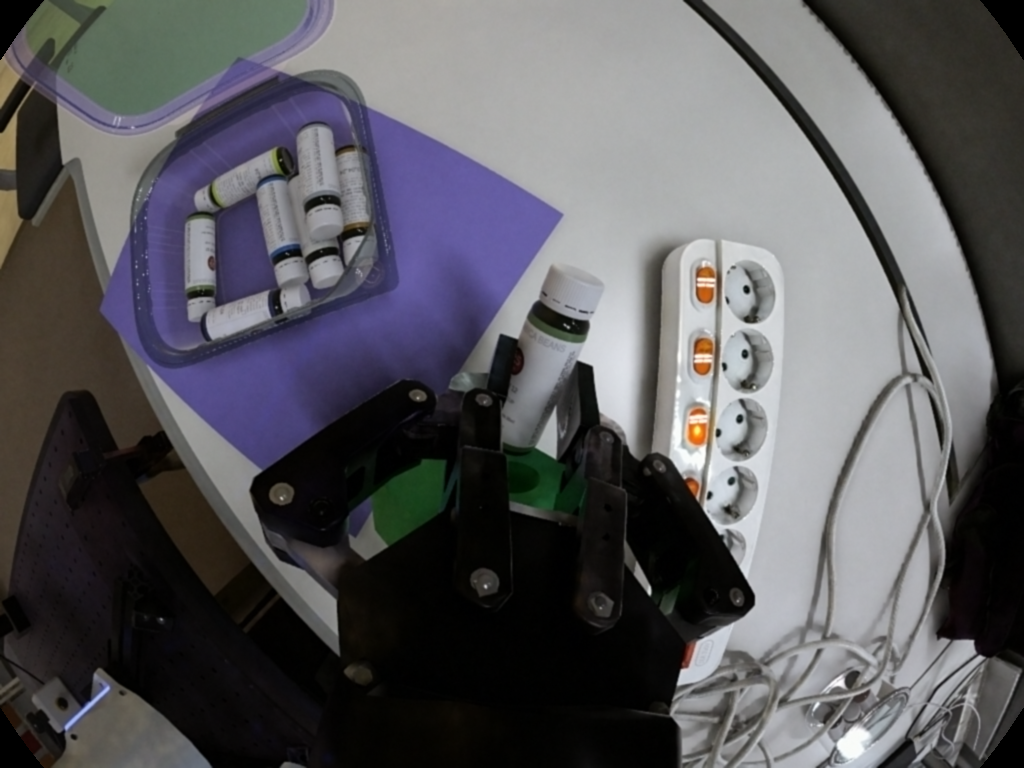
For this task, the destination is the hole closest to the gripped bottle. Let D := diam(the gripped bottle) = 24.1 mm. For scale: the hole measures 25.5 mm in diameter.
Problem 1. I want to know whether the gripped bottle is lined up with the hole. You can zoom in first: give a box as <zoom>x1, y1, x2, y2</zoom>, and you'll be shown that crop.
<zoom>370, 260, 720, 610</zoom>
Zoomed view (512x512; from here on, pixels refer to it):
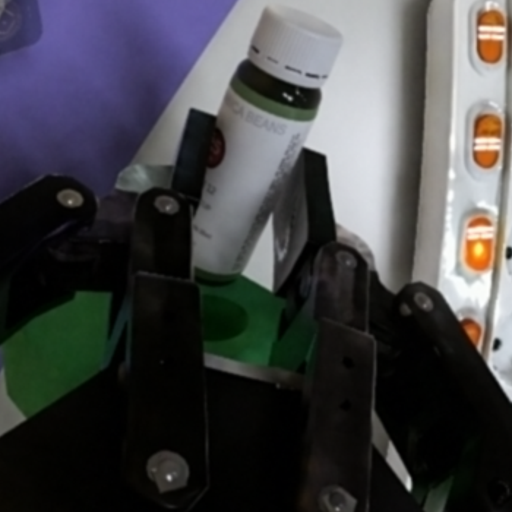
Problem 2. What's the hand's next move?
Swing the gripped bottle's tail end 15.0° left and 9.1° away from the camera, pivoting on its leading end. Shift the gripped bottle 2 mm right and 11 mm toward the camera. Then slide it straight in.
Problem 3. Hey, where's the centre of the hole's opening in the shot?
[206, 316]
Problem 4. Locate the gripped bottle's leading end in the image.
[202, 264]
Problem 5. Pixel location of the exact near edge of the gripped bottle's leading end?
[199, 287]
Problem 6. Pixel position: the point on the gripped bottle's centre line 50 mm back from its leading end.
[264, 120]
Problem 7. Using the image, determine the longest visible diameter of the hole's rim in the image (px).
86 px
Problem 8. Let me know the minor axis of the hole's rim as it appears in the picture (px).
47 px
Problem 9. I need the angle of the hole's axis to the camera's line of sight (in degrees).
57.2°
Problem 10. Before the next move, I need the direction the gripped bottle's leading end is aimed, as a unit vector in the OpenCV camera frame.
[-0.32, 0.82, 0.48]
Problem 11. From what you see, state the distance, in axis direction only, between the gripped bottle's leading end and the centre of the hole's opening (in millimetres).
12 mm
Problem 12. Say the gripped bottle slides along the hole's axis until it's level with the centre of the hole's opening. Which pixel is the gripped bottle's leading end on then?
[200, 297]
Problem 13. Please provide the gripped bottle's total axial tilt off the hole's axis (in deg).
17.4°
